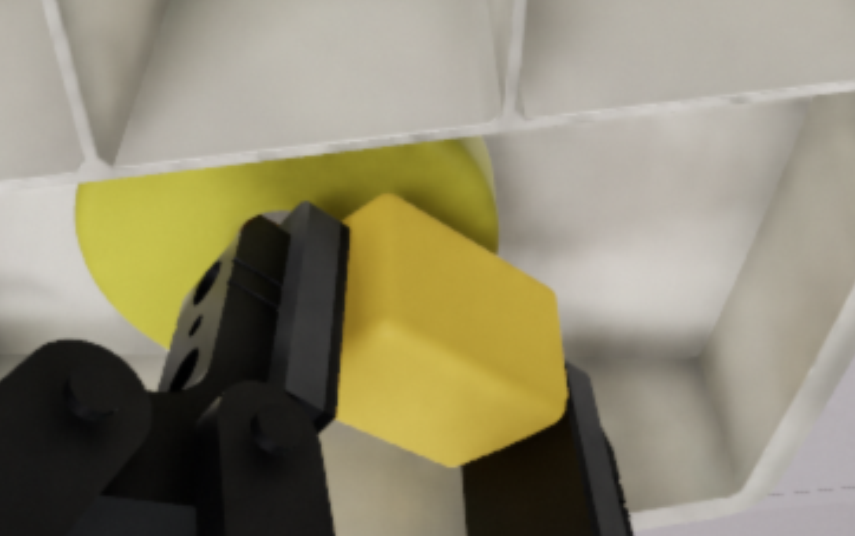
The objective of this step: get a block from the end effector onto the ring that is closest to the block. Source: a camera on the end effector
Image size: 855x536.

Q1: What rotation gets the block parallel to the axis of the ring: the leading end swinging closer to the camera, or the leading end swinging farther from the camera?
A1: farther

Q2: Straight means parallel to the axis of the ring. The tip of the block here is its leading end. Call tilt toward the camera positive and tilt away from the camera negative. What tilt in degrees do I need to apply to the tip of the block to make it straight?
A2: -10°

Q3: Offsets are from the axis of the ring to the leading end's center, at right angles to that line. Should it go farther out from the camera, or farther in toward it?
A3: Farther out from the camera, 2 mm.

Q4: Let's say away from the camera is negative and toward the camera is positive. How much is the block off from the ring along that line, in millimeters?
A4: +2 mm

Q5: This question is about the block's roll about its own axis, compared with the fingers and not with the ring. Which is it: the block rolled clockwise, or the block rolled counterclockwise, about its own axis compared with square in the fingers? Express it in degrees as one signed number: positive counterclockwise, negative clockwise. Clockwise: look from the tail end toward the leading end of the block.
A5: -6

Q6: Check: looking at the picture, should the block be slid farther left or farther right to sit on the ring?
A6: Farther left

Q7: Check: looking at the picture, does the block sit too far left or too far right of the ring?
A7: Too far right
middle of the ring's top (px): (285, 256)
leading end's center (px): (420, 273)
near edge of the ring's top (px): (283, 82)
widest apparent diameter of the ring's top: 423 px
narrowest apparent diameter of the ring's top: 301 px
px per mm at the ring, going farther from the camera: 4.7
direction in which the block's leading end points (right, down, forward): [0.03, -0.79, 0.62]
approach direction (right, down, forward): [0.03, -0.67, 0.74]
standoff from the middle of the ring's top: 4 mm
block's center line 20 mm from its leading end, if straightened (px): (423, 379)
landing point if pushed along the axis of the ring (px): (420, 256)
